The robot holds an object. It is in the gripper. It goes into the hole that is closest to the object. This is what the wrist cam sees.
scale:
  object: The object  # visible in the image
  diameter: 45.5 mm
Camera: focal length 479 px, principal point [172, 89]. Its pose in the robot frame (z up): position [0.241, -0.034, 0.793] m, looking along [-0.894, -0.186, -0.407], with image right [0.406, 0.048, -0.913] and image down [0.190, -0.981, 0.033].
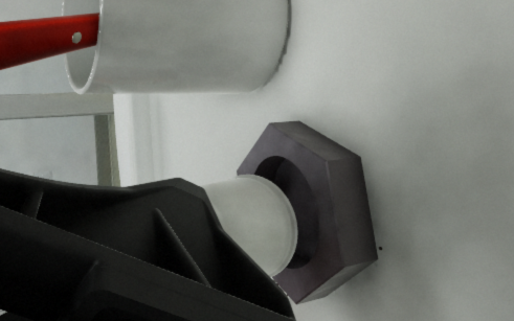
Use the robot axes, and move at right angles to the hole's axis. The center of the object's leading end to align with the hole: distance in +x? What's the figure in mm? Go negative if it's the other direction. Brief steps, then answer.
Move down in the image ≈ -4.0 mm, along [0.50, -0.87, 0.00]
Move away from the camera ≈ -3.7 mm, along [-0.87, -0.50, 0.00]
x: -4.0 × 0.5 + -3.7 × -0.87 = 1.2 mm
Answer: 1.2

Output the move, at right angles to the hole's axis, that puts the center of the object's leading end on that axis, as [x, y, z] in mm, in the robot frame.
[1.2, 5.4, 0.0]

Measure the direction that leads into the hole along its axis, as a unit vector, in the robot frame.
[0.00, 0.00, -1.00]

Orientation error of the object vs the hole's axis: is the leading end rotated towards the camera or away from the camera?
Away

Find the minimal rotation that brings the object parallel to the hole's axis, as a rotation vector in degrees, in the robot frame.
[12, -23, 0]

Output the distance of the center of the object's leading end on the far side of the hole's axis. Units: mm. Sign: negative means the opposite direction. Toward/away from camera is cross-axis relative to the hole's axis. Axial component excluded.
3.7

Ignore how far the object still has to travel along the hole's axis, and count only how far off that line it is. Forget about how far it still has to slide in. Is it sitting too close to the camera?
No
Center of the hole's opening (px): [281, 211]
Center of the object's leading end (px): [251, 225]
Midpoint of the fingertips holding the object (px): [161, 222]
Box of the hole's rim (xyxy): [250, 156, 319, 268]
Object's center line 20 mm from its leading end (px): [226, 231]
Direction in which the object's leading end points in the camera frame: [0.65, 0.10, 0.75]
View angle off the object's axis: 32 degrees
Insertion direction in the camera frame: [0.91, -0.03, 0.41]
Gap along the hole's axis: 14.9 mm
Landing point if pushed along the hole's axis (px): [278, 220]
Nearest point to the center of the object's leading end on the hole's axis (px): [253, 215]
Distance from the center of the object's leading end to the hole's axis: 5.5 mm
